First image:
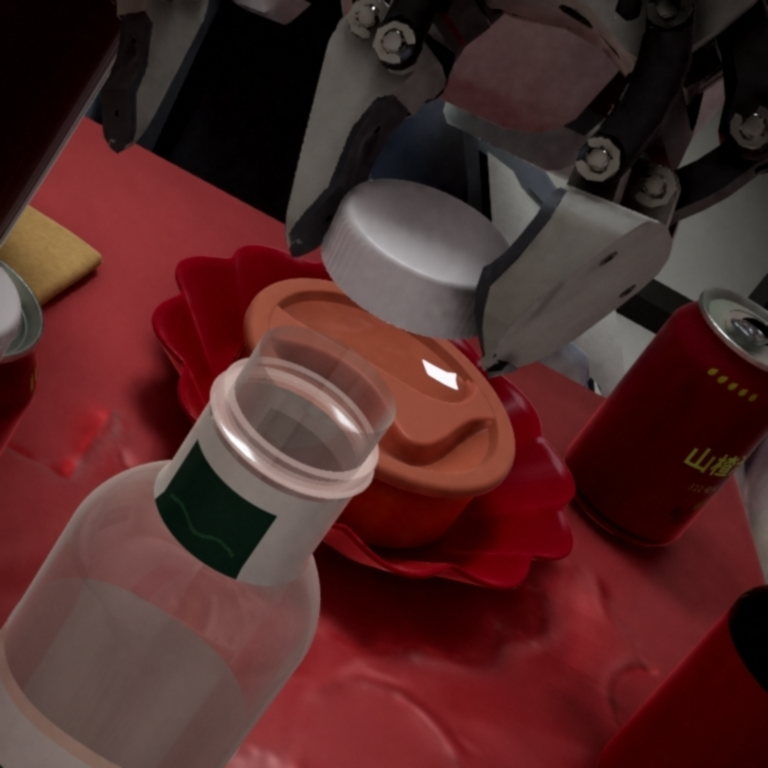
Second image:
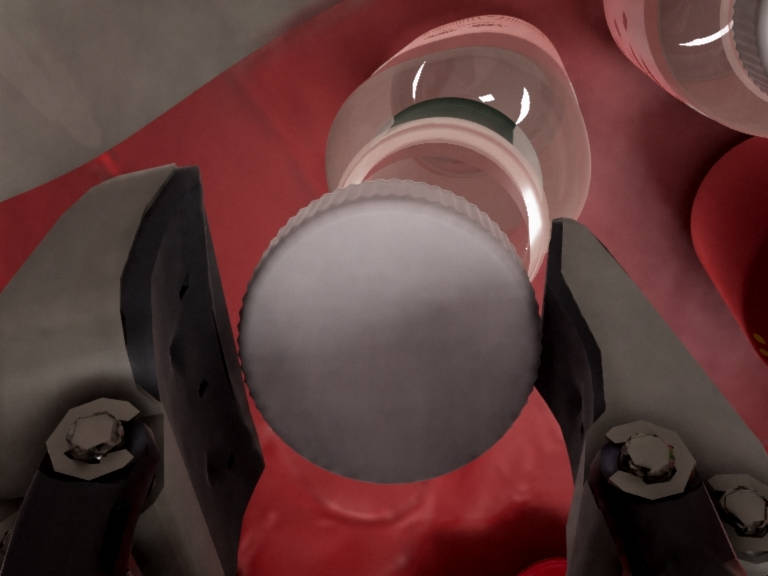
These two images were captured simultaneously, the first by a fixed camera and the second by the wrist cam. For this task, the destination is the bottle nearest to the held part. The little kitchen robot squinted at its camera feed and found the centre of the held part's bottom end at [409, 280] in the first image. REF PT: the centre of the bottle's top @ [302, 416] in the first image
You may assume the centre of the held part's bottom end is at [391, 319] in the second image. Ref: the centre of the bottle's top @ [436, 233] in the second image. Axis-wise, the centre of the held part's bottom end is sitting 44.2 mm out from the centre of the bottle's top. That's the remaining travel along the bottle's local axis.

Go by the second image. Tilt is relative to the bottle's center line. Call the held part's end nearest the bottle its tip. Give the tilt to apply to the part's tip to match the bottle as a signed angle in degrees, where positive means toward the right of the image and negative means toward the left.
+5°
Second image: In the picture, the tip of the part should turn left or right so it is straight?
right
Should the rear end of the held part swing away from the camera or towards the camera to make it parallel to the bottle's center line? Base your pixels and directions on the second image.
Away
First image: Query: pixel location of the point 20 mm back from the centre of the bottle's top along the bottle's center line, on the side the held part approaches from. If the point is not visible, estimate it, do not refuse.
[345, 353]
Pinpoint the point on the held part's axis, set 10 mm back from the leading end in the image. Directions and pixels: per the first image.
[427, 243]
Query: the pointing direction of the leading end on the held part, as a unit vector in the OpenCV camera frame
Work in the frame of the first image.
[-0.37, 0.76, 0.54]
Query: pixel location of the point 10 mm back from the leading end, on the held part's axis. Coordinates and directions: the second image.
[389, 341]
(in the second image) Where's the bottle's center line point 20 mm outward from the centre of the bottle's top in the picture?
[426, 267]
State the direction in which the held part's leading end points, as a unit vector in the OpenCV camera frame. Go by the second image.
[0.03, -0.26, 0.97]
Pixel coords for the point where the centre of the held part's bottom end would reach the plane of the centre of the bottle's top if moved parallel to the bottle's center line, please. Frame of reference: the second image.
[421, 232]
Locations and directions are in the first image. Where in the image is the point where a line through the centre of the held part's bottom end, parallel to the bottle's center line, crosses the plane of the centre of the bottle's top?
[311, 425]
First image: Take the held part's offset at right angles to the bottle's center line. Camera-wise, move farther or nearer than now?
Farther
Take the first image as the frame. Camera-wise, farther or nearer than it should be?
Nearer
